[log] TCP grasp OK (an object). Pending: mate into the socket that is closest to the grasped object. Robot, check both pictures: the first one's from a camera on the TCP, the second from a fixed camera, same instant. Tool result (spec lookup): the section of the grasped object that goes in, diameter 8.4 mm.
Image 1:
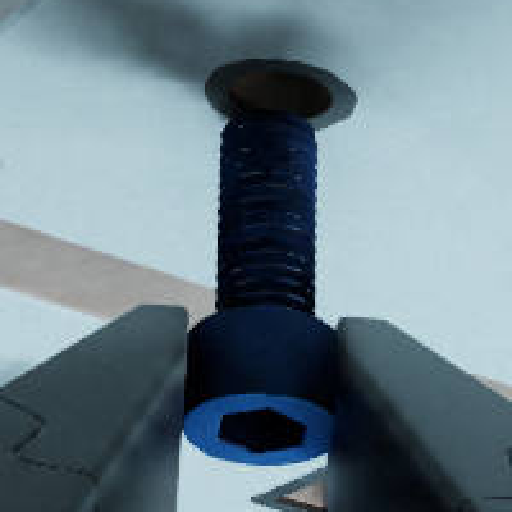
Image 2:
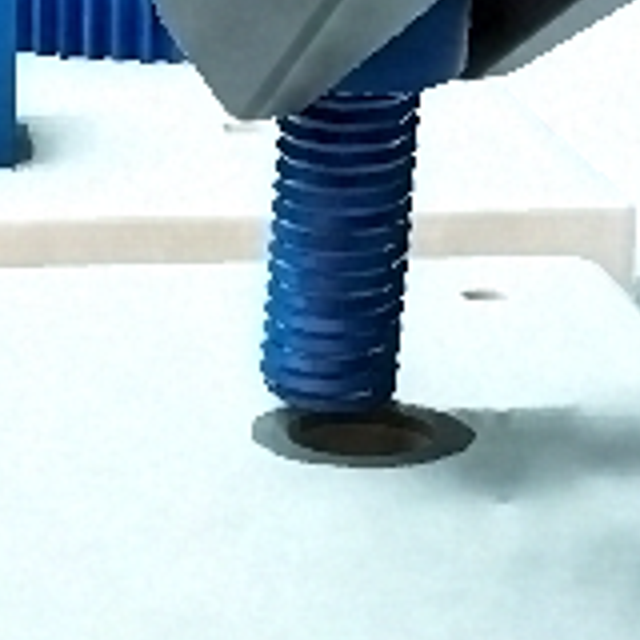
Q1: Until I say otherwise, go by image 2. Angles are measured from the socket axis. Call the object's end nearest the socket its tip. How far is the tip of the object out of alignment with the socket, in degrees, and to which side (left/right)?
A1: 2 degrees, left
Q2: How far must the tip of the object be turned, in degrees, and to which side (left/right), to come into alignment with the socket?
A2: 2 degrees, right
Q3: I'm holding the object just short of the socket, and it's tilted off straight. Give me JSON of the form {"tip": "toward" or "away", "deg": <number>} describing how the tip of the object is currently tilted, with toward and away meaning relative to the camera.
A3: {"tip": "away", "deg": 7}
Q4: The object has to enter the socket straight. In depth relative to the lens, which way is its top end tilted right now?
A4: Toward the lens
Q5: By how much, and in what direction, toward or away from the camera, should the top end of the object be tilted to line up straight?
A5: 7° away from the camera
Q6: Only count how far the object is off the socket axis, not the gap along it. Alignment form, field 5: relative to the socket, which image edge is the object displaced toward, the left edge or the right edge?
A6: Left edge
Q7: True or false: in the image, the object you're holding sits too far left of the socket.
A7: True
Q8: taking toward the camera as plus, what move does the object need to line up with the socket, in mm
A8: +3 mm
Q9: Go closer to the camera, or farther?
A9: Closer.
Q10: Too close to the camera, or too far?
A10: Too far.
